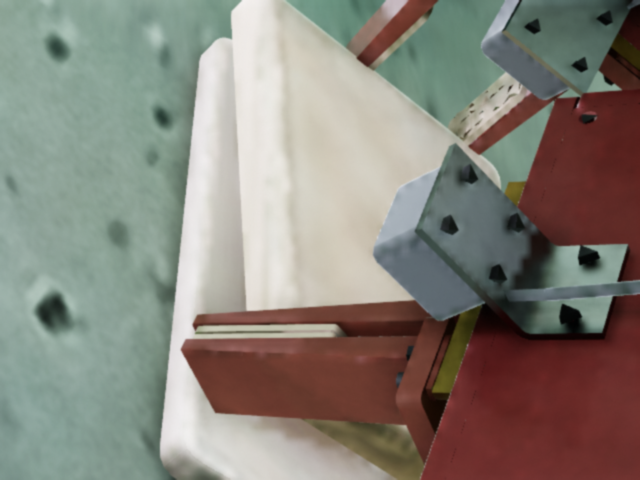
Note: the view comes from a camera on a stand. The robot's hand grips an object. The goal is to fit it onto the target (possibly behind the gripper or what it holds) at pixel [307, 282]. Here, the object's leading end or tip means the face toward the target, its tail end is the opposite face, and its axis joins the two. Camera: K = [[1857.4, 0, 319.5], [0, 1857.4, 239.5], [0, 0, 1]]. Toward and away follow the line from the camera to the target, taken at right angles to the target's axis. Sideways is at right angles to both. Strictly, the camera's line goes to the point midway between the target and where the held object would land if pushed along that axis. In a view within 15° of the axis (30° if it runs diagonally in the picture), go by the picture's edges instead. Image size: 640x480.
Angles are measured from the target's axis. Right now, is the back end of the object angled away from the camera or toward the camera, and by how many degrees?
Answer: Toward the camera, 8 degrees

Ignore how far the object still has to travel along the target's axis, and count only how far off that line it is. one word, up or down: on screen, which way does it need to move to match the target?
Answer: up

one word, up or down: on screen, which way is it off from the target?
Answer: down

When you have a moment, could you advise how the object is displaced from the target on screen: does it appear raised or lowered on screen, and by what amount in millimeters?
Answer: Lowered, 4 mm

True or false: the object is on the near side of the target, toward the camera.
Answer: False

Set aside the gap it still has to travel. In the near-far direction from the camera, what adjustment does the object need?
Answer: Move it nearer the camera.

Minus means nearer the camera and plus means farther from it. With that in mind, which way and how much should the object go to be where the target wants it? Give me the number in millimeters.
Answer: -2 mm
